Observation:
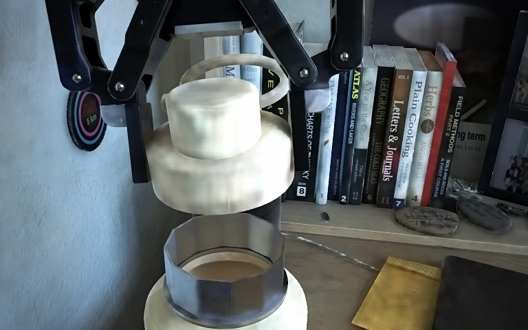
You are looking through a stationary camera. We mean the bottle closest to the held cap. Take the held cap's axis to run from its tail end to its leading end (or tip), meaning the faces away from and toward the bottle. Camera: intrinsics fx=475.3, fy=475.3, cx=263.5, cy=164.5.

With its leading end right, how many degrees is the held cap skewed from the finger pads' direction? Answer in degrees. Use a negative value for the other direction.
-1

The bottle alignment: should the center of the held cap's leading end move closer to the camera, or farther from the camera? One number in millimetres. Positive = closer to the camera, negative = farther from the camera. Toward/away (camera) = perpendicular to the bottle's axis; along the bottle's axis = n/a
+6

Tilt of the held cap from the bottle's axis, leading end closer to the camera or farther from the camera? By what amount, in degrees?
Farther, 2°

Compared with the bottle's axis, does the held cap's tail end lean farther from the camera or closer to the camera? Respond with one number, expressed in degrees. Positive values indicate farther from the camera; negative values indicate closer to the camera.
-2

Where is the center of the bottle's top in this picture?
(226, 243)

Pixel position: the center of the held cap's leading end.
(224, 176)

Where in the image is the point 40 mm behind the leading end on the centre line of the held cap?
(215, 101)

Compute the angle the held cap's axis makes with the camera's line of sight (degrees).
61°

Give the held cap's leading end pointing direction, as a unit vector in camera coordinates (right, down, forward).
[0.06, 0.88, 0.47]

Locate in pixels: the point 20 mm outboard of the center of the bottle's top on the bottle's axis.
(225, 210)

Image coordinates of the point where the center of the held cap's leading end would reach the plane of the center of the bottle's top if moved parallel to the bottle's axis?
(225, 236)
